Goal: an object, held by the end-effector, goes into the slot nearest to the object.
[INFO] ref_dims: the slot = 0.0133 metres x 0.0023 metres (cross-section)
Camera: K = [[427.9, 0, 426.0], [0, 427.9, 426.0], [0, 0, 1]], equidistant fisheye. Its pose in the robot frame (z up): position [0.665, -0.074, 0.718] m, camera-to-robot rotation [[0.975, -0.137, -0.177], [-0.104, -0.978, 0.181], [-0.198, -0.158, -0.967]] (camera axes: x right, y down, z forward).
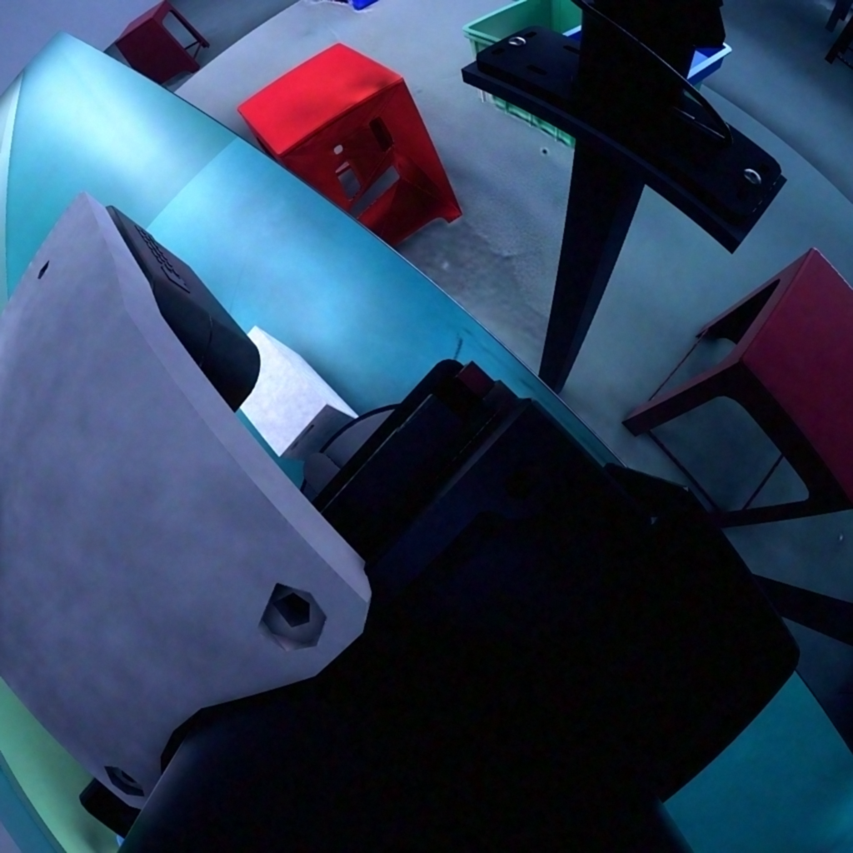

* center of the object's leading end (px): x=308, y=457
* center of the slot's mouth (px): x=301, y=437
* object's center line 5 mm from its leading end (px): x=316, y=467
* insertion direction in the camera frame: [-0.70, -0.67, 0.25]
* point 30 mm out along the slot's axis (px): x=353, y=495
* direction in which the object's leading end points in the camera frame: [-0.69, -0.64, 0.33]

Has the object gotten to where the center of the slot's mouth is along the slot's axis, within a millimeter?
no
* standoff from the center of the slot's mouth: 7.4 mm
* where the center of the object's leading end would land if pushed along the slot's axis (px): x=296, y=444
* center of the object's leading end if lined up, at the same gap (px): x=313, y=451
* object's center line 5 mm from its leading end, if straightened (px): x=316, y=467

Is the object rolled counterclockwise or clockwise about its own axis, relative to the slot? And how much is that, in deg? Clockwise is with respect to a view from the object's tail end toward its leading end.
clockwise, 3 deg

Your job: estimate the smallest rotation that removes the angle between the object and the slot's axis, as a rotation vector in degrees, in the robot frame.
[4, 3, -1]

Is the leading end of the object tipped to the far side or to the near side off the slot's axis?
far side

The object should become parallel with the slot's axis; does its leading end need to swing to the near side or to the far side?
near side

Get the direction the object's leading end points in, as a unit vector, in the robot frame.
[-0.64, 0.76, -0.08]
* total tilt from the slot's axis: 5 deg
